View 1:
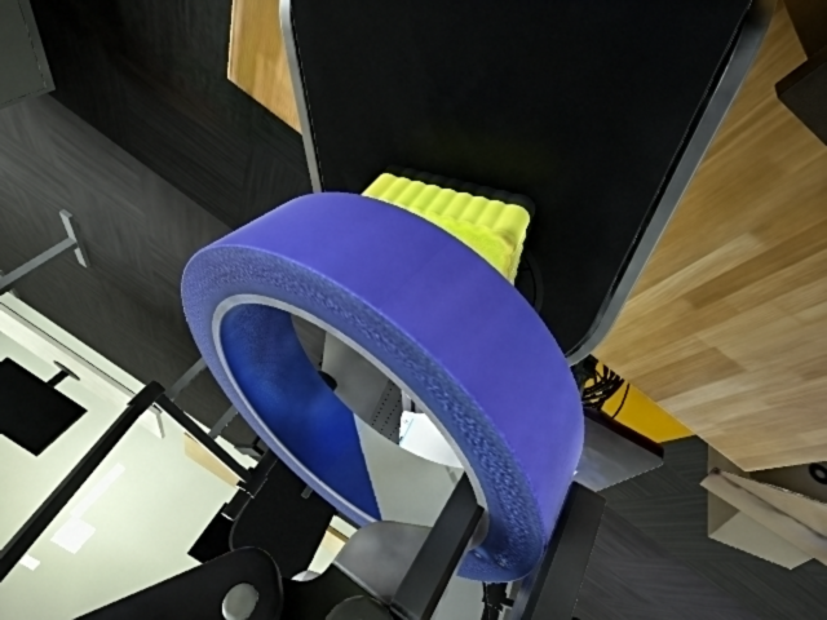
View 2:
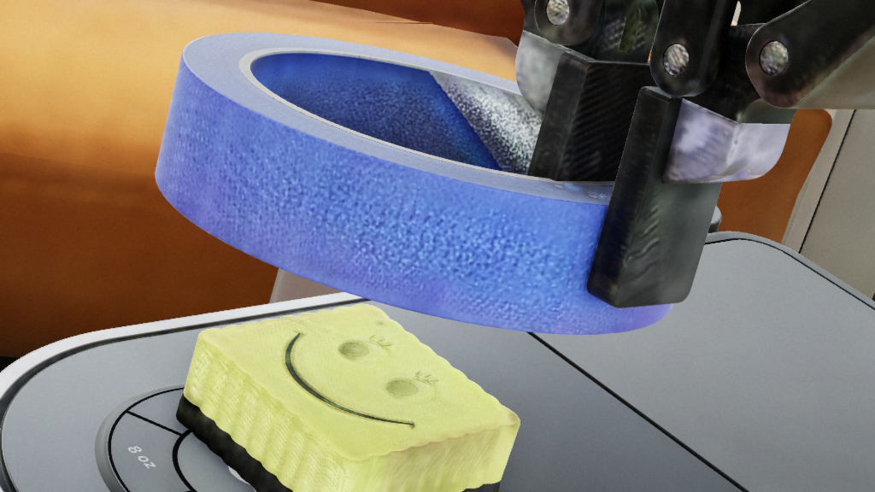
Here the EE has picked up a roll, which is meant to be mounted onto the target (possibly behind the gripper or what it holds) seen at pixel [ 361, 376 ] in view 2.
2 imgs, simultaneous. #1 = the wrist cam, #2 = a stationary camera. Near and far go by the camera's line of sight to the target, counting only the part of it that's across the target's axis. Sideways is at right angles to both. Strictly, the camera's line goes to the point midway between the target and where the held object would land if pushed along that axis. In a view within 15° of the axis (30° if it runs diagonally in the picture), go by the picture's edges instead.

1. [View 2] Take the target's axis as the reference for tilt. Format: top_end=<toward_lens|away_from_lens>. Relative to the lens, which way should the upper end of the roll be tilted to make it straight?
top_end=toward_lens
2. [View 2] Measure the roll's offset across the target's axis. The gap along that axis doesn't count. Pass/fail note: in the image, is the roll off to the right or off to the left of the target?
Off to the right
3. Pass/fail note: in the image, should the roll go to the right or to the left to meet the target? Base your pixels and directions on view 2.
To the left
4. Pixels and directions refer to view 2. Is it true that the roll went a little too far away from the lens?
No
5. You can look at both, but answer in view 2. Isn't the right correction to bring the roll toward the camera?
No
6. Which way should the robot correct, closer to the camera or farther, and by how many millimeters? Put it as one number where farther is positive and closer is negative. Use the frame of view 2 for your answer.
+5.1 mm
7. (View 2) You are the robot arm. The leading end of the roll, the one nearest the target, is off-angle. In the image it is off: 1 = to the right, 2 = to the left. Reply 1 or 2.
1
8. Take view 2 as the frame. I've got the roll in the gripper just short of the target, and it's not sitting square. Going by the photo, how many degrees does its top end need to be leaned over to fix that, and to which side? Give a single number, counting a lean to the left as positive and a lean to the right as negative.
-2°
